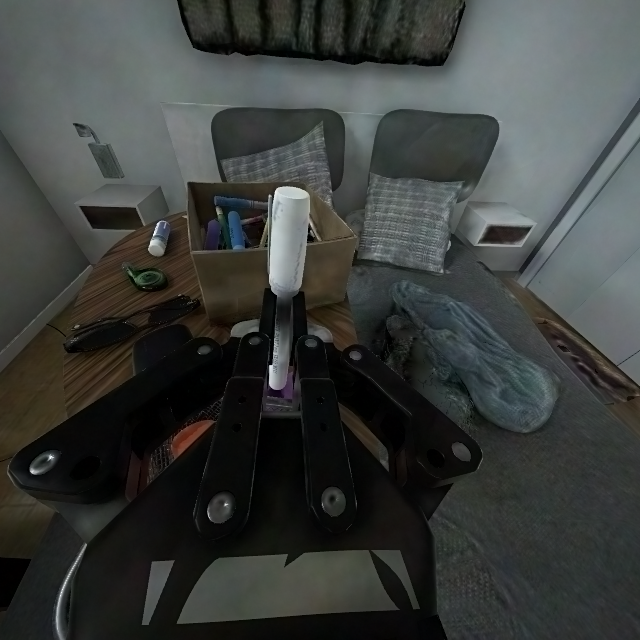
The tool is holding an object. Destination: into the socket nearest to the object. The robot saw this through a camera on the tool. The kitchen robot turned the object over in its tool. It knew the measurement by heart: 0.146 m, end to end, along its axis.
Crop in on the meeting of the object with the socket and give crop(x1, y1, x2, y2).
crop(210, 340, 310, 440)
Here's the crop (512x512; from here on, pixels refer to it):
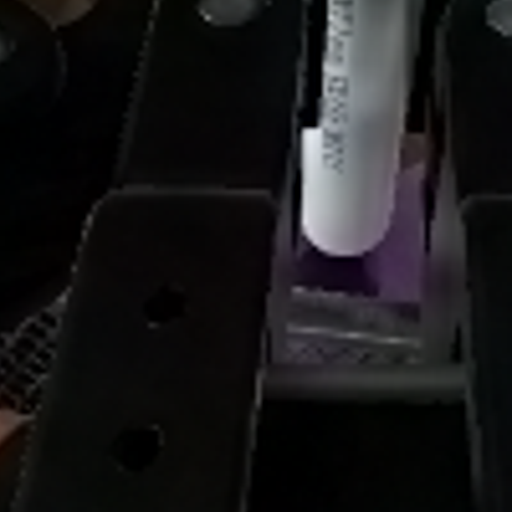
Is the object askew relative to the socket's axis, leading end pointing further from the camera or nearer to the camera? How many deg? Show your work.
If it were straight, the object would be seen about 32° from end-on
It's seen about 32° from end-on
Its back end leans 32 - 32 = 0°
Final answer: 0°
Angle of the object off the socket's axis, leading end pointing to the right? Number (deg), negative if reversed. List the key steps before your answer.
Leading end at (346, 220)
30 mm back along its center line: (355, 105)
If it were straight, that would be at (343, 104)
The difference has a component of 11.9 px to the right
At about 7.18 px/mm, that's 11.9 / 7.18 = 1.7 mm
Its back end leans asin(1.7 / 30) = 3° that way, so its leading end points to the left
Final answer: -3
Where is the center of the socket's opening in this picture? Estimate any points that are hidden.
(337, 277)
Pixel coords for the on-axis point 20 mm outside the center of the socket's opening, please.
(335, 211)
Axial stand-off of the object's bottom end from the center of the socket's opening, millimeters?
16.5 mm
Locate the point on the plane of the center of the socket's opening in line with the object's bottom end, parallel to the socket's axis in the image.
(347, 274)
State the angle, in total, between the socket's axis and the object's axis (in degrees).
3°
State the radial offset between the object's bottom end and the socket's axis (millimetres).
1.7 mm
